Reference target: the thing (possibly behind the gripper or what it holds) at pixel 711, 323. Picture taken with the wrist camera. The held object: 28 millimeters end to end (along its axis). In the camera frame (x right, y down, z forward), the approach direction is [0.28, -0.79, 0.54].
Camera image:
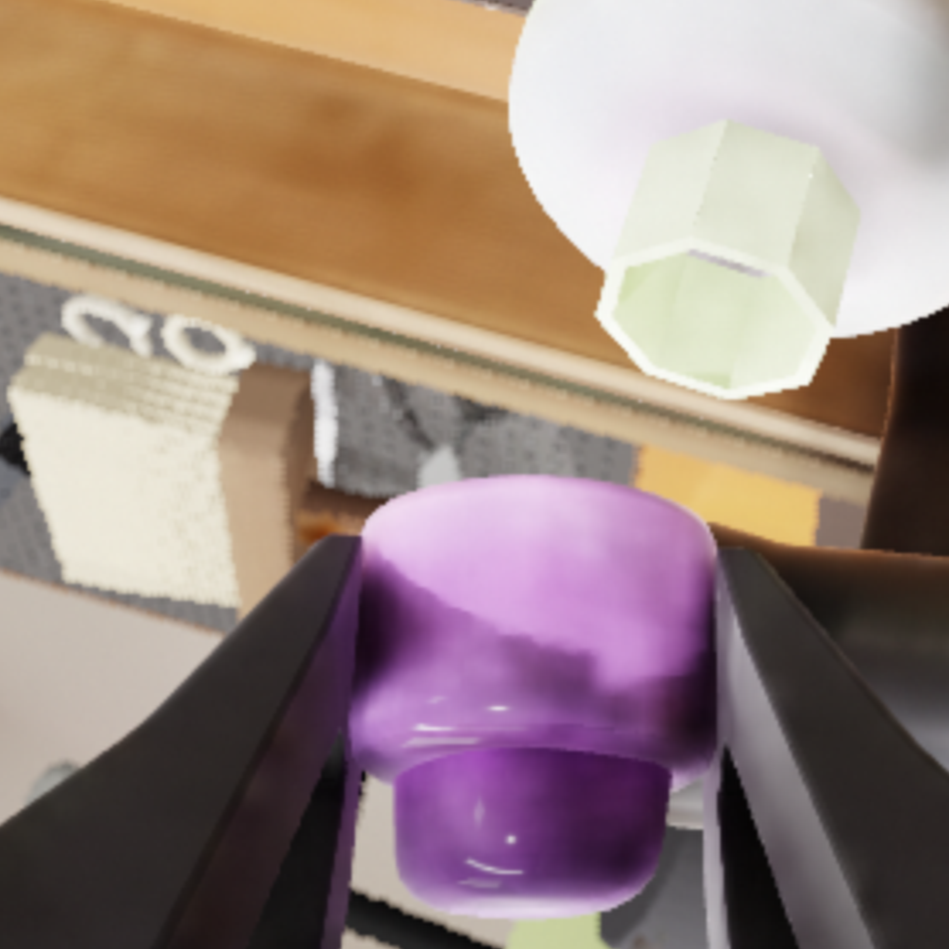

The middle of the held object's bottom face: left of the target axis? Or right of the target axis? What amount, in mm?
Left, 8.2 mm

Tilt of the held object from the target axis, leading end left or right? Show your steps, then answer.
Leading end at (537, 537)
20 mm back along its center line: (532, 797)
If it were straight, that would be at (456, 770)
The difference has a component of 80.3 px right
At about 14.01 px/mm, that's 80.3 / 14.01 = 5.7 mm
Its rear end leans asin(5.7 / 20) = 17° that way, so its leading end points left
=> Left

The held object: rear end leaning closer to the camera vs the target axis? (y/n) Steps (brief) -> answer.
If it were straight, the held object would be seen about 60° from end-on
It's seen about 70° from end-on
Its rear end leans 70 - 60 = 10° farther from the camera, so its leading end points closer to the camera
=> No

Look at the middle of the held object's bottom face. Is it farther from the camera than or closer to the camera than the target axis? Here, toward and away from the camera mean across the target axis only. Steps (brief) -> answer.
Leading end at (537, 537), target at (711, 323)
Gap along the axis ≈ 30.8 mm
Pushed straight on, it lands at (638, 249)
Its miss has a component of 48.3 px closer to the camera
Scale that way ≈ 7.21 px/mm
Offset = 48.3 / 7.21 = 6.7 mm
=> Closer

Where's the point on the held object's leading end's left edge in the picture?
(358, 529)
